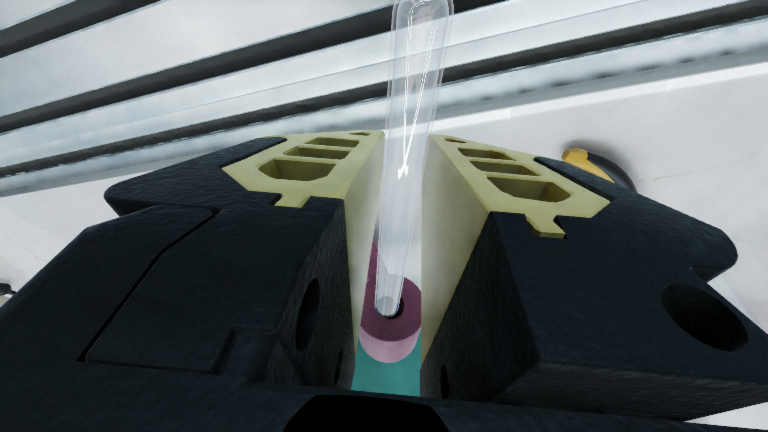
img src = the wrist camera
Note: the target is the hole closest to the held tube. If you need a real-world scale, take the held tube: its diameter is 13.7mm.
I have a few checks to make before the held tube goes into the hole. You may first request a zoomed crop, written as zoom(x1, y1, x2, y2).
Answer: zoom(340, 250, 440, 350)
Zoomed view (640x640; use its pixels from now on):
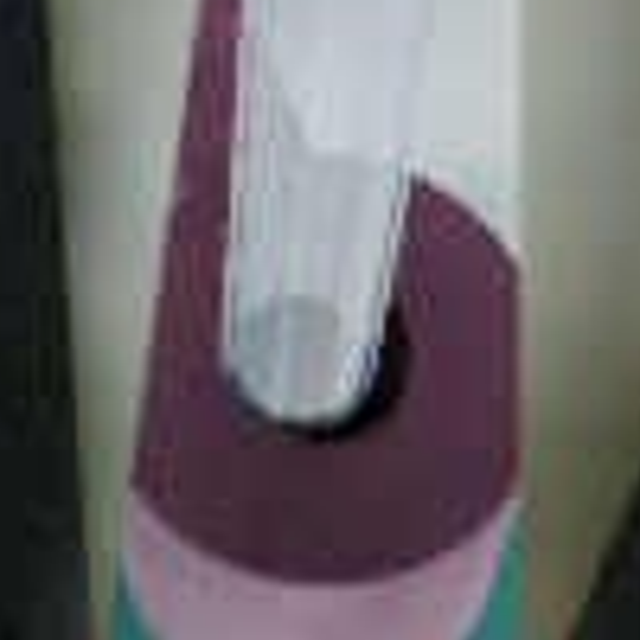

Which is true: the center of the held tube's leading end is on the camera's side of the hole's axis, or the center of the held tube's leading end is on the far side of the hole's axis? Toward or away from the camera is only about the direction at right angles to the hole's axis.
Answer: camera's side

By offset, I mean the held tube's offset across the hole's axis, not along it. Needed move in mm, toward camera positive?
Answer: -1.5 mm

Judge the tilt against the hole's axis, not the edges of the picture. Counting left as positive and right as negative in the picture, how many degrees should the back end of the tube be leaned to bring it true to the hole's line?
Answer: 1.5°

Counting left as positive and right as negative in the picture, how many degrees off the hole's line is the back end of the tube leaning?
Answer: -1.5°

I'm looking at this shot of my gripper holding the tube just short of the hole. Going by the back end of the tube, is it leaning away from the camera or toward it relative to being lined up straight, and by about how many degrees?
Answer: Away from the camera, 2.2°

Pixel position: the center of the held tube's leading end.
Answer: (298, 356)

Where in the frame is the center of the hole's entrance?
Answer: (322, 351)

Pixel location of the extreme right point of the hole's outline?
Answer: (412, 359)

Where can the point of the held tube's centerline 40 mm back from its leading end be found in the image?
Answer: (328, 117)

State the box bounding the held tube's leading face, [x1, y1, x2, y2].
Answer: [222, 286, 374, 430]

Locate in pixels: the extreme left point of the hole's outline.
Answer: (233, 344)

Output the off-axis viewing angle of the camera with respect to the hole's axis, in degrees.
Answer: 23.1°

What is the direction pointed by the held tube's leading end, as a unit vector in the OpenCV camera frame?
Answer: [-0.05, 0.67, 0.74]

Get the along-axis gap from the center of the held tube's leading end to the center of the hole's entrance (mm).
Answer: 2.0 mm
